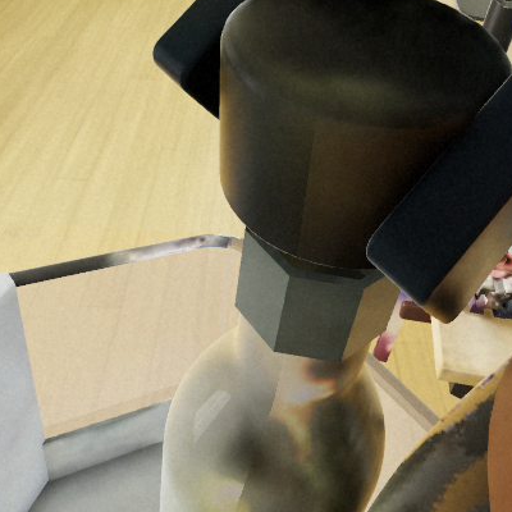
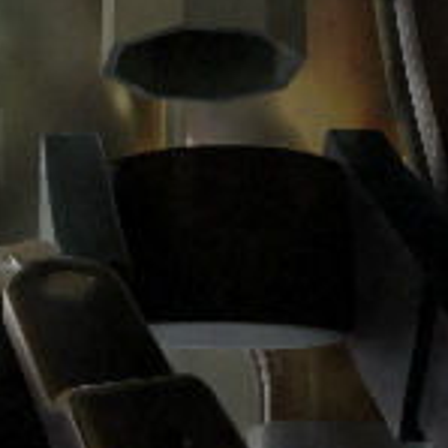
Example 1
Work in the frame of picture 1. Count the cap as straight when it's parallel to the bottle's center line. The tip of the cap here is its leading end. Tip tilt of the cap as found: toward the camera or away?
As found, the tip is tilted 5° away from the camera.
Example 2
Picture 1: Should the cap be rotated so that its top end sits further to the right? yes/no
yes
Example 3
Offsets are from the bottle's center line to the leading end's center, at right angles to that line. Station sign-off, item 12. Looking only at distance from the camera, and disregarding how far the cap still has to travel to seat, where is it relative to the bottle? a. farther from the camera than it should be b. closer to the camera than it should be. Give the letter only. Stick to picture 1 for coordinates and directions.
b
